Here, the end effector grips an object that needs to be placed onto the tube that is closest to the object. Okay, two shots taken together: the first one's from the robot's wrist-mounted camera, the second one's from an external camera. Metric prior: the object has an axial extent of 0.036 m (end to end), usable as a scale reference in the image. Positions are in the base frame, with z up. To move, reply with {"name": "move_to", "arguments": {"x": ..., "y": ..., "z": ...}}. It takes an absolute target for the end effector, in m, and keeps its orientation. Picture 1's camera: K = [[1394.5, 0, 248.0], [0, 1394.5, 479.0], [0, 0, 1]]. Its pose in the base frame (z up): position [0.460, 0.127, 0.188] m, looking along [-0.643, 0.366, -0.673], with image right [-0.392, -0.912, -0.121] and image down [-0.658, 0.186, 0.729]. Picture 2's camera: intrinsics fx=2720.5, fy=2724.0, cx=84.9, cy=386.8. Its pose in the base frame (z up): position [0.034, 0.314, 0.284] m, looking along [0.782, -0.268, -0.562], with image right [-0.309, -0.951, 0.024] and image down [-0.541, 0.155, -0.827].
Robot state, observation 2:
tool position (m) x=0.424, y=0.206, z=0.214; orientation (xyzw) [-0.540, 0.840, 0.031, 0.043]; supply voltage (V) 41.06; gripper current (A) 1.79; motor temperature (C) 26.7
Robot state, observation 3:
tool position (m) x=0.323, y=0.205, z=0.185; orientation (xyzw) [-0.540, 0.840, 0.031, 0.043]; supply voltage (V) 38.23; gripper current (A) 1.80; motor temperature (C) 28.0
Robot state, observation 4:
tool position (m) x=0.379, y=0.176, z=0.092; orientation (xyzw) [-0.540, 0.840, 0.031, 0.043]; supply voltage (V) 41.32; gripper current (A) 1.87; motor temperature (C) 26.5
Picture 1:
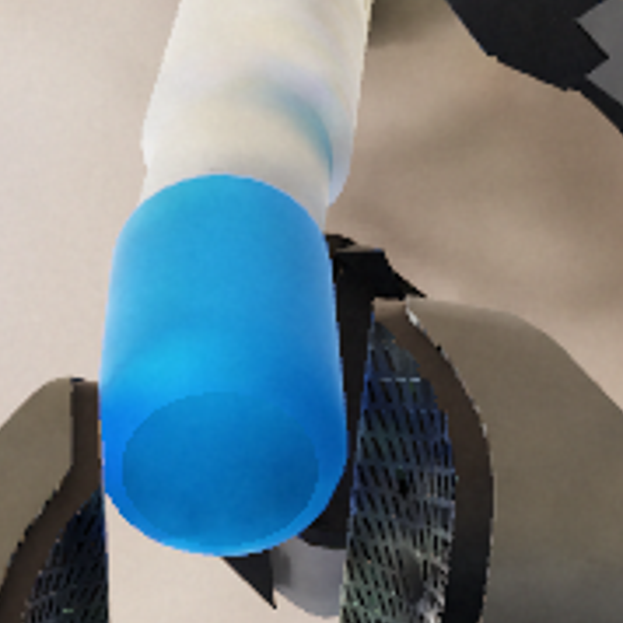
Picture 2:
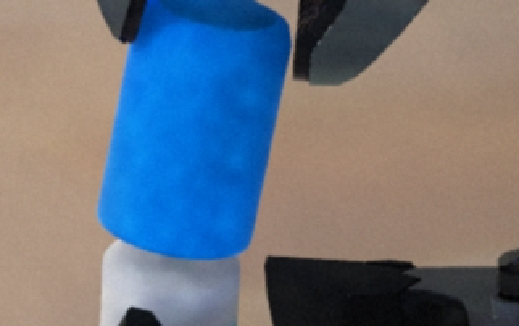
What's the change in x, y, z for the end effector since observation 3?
x=0.056, y=-0.029, z=-0.093

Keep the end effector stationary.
{"name": "move_to", "arguments": {"x": 0.379, "y": 0.176, "z": 0.092}}

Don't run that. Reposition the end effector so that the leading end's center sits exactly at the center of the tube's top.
{"name": "move_to", "arguments": {"x": 0.379, "y": 0.176, "z": 0.086}}
